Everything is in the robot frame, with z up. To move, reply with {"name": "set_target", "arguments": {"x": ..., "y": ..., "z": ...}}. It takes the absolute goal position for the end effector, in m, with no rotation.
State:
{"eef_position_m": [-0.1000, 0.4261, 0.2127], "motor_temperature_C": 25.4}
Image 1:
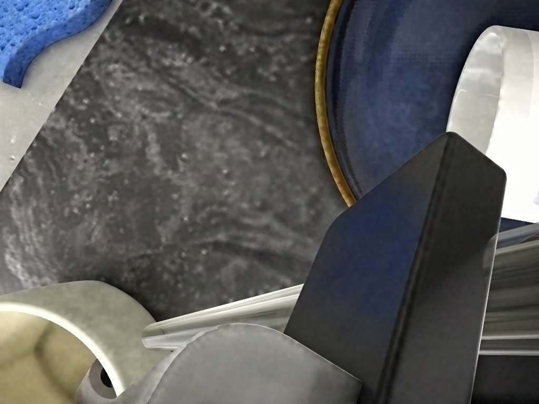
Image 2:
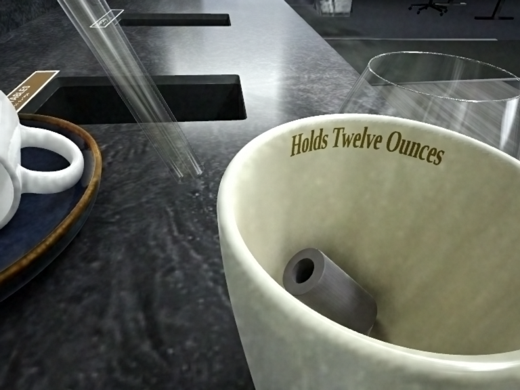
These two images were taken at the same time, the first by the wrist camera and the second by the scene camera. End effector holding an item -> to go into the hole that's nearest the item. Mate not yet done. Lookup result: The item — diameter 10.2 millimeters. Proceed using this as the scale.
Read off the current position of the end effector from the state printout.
[-0.1000, 0.4261, 0.2127]
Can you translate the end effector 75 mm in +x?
{"name": "set_target", "arguments": {"x": -0.0250, "y": 0.4261, "z": 0.2127}}
